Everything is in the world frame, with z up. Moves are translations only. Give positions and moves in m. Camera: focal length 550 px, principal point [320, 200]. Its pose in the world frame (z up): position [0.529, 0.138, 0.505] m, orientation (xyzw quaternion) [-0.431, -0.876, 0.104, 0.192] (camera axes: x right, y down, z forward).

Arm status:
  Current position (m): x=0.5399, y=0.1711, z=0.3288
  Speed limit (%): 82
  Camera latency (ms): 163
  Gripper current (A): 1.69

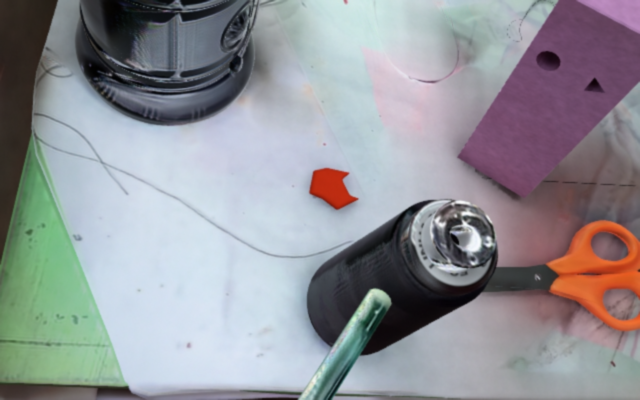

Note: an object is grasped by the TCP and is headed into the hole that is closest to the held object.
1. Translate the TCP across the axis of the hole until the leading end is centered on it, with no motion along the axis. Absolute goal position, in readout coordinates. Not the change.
x=0.5399, y=0.1772, z=0.3284
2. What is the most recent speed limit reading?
82%
